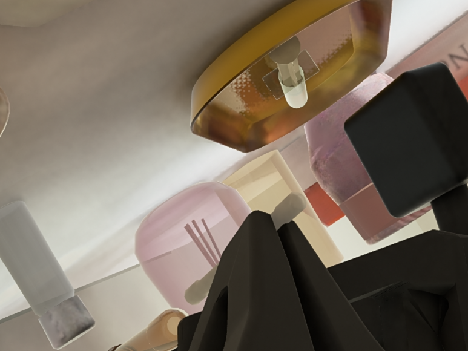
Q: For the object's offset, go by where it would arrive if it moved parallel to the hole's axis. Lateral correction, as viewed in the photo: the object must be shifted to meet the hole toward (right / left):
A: Right
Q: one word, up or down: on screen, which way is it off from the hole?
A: down
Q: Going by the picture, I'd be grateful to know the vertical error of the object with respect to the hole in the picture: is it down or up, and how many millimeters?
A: Down, 1.3 mm
